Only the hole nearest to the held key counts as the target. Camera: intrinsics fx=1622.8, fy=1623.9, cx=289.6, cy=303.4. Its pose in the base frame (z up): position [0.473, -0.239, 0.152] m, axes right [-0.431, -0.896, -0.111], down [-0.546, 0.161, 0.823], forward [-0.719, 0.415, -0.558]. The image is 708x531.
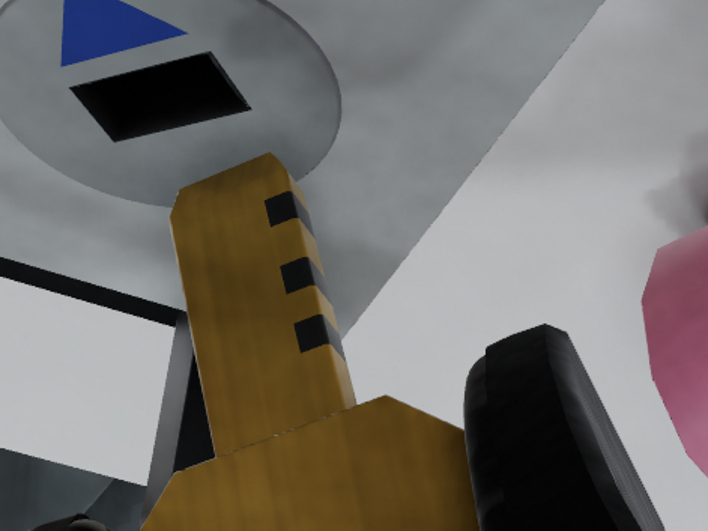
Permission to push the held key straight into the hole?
No. Swing the held key's tail end 18° to the left, pivoting on its leading end. Turn it 4° anticlockwise, as seen from its tail end. Shift the held key 6 mm to the left and 4 mm away from the viewer. Then guide it straight in.
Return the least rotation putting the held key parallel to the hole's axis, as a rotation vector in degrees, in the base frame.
[-15, 9, 0]
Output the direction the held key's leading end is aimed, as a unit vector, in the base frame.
[0.16, 0.26, -0.95]
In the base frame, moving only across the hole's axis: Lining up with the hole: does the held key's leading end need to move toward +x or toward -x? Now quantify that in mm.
+x, 1 mm
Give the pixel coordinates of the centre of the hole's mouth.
[160, 98]
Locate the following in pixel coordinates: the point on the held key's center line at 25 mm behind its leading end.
[293, 458]
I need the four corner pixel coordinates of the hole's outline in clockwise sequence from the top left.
[79, 90], [207, 58], [241, 106], [116, 136]
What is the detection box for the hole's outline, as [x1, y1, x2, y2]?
[79, 58, 241, 136]
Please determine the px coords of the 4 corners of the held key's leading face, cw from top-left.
[168, 186], [274, 143], [288, 163], [185, 205]
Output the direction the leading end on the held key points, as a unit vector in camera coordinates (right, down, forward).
[-0.20, -0.83, 0.52]
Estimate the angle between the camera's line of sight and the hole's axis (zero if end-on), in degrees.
50°
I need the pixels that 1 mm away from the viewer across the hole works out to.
7.9
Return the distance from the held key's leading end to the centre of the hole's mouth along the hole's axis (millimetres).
9 mm
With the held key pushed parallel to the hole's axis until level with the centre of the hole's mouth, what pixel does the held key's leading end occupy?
[244, 84]
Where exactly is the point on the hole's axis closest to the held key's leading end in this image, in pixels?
[142, 187]
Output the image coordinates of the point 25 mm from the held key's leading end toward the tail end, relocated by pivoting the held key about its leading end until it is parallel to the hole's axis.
[181, 457]
